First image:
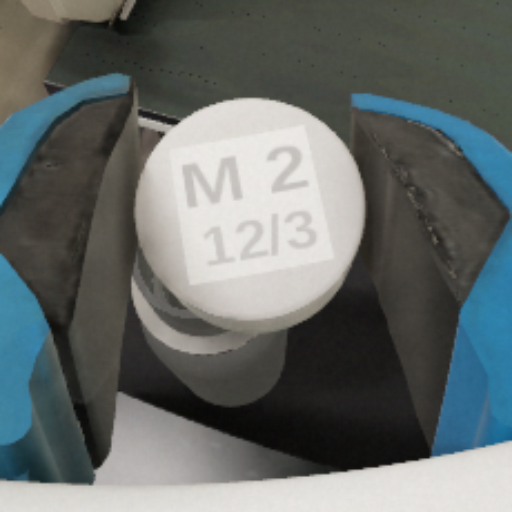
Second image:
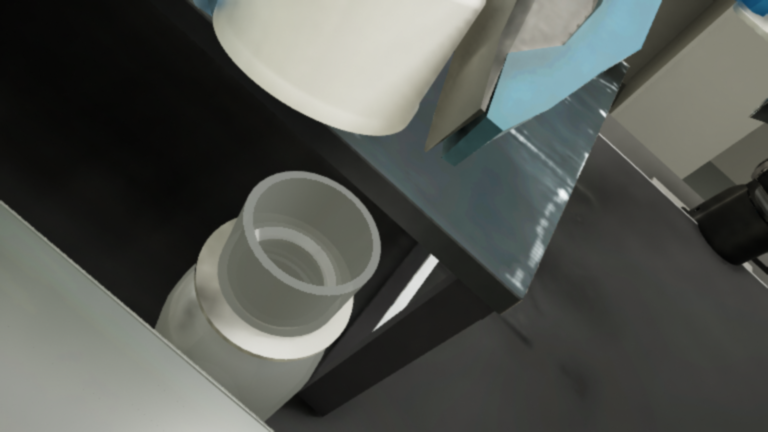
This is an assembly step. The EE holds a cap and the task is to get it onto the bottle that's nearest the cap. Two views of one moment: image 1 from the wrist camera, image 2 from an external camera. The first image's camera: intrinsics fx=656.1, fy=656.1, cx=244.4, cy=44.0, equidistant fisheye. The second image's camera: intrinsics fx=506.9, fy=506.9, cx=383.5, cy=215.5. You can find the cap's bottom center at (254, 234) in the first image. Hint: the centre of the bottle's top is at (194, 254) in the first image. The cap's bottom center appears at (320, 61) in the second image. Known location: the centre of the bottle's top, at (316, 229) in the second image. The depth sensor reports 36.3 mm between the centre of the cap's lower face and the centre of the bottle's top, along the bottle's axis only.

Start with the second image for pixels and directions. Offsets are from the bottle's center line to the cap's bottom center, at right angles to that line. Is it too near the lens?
No
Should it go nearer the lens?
Yes
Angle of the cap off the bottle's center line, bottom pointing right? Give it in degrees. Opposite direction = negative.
0
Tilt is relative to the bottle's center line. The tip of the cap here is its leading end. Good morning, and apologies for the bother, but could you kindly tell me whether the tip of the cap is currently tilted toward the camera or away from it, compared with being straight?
Toward
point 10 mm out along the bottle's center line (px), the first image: (190, 242)
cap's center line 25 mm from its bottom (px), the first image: (249, 206)
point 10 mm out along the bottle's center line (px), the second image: (332, 205)
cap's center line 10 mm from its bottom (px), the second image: (344, 16)
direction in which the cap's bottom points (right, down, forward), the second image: [-0.50, 0.65, 0.57]
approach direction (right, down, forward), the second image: [-0.47, 0.55, 0.69]
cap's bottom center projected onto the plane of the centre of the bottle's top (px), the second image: (263, 175)
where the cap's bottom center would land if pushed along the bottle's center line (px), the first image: (258, 282)
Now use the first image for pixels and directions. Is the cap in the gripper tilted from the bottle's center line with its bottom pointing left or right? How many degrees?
right, 3 degrees
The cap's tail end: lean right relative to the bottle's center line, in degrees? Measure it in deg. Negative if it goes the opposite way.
-3
